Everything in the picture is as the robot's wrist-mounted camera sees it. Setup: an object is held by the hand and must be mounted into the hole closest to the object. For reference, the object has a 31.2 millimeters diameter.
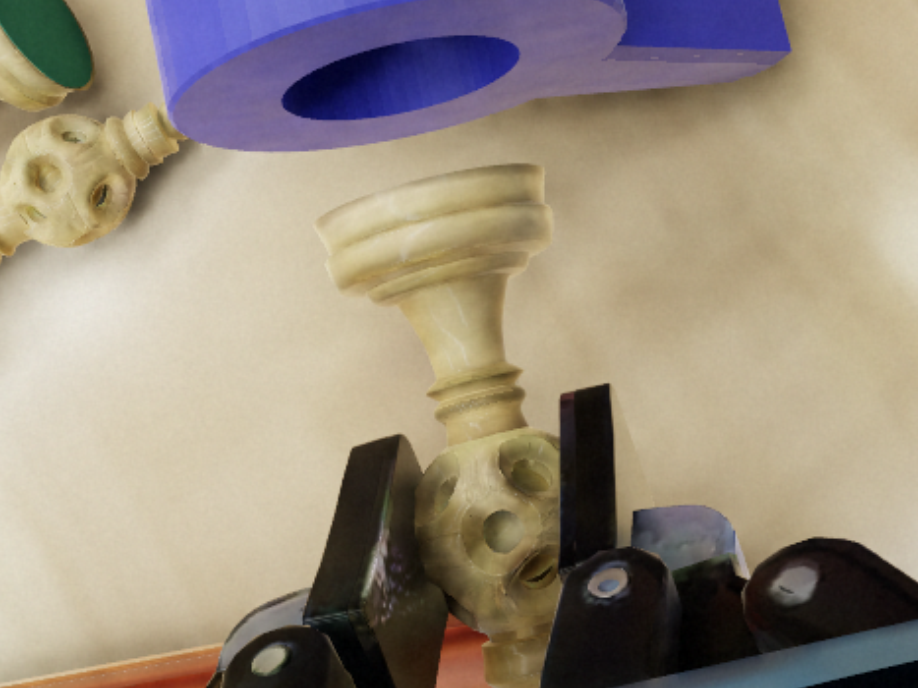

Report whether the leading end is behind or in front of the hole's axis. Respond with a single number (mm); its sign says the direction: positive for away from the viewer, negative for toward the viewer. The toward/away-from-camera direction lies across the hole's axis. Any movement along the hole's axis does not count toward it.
1.7

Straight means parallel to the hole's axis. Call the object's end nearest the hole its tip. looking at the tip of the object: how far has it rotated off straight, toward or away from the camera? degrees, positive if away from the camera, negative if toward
-2°

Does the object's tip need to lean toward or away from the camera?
It needs to lean away from the camera.
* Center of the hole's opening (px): (401, 80)
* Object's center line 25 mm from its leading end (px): (475, 384)
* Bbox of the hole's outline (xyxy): [282, 35, 519, 120]
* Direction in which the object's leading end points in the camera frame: [-0.24, -0.96, 0.13]

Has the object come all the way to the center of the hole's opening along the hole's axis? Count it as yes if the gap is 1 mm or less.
No
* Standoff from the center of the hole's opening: 16.2 mm
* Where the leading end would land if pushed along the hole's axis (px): (403, 83)
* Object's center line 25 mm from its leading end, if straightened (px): (470, 385)
